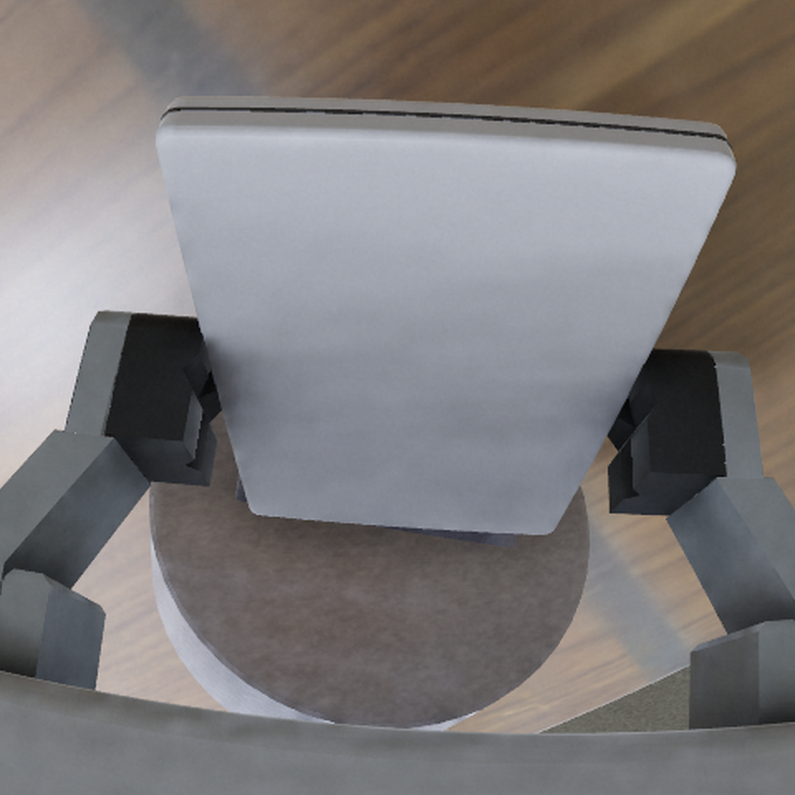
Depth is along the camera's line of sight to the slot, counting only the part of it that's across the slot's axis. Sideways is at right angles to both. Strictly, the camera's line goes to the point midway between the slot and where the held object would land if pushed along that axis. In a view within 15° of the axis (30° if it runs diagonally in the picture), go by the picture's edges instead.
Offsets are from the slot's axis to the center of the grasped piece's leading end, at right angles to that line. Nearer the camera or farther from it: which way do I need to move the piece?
Farther from it.
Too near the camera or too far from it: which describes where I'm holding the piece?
Too near the camera.
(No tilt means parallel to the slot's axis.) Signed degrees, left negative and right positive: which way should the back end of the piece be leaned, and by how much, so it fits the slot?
+9°
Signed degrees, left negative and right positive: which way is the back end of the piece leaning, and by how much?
-9°
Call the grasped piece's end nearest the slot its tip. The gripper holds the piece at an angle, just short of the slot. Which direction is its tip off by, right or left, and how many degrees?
Right, 9 degrees
